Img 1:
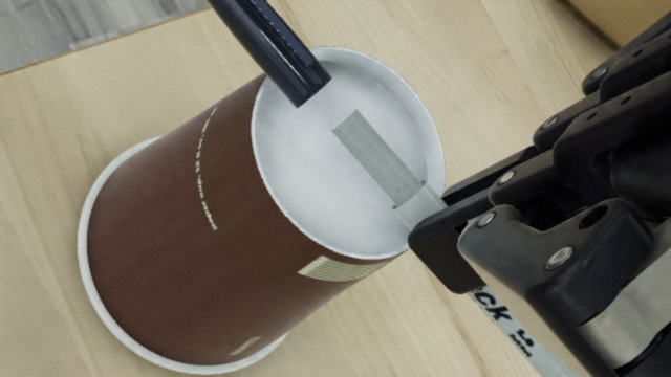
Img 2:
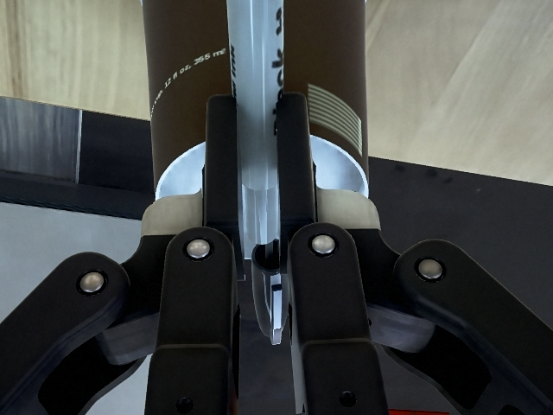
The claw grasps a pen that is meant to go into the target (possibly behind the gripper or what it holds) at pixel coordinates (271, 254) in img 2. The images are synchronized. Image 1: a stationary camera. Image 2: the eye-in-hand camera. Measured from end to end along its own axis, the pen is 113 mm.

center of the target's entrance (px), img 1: [314, 93]
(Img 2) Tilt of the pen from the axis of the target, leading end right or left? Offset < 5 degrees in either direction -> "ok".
ok
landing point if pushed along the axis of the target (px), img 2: [262, 250]
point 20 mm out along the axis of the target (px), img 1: [364, 152]
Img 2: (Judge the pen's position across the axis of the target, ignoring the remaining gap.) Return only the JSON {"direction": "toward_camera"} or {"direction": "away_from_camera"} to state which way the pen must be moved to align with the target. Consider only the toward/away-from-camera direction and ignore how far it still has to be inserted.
{"direction": "toward_camera"}
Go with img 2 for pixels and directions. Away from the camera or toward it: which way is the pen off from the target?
away
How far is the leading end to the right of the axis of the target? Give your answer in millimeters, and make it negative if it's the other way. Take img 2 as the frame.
-2.9
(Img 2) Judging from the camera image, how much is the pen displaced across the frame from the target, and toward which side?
2.9 mm toward the left
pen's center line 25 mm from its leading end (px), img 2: [260, 176]
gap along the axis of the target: 10.1 mm
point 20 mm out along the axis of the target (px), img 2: [271, 215]
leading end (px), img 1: [343, 119]
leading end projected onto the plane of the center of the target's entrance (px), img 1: [318, 90]
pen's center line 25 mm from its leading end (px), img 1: [404, 190]
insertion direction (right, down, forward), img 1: [-0.65, -0.75, -0.12]
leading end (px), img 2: [262, 231]
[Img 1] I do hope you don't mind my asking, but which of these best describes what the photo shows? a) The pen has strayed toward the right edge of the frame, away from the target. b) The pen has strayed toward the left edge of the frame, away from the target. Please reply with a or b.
a
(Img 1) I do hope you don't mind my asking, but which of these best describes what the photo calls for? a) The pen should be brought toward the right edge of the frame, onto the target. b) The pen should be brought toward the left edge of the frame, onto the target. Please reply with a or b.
b
